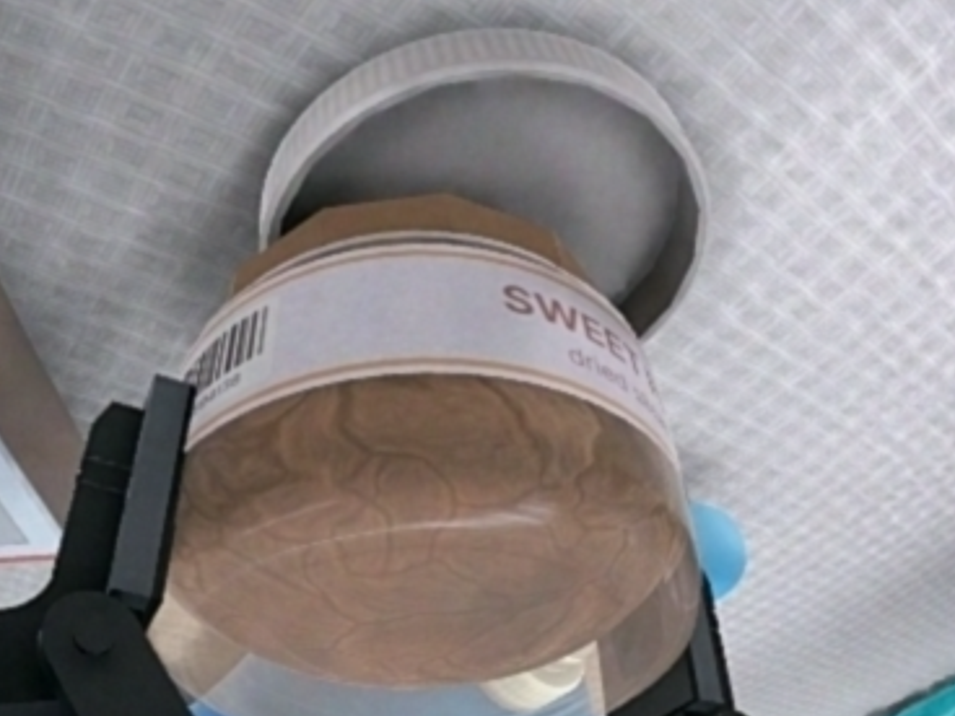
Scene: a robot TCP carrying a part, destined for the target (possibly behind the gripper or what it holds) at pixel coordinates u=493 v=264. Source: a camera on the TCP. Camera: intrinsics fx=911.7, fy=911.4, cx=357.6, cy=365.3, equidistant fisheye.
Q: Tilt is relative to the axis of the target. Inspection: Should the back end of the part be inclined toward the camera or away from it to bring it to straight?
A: The back end should be inclined 4° away from the camera.

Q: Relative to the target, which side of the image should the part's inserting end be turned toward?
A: Left

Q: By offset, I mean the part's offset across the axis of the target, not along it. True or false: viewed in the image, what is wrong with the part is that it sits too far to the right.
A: False

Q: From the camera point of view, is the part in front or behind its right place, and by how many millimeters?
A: Behind, 16 mm
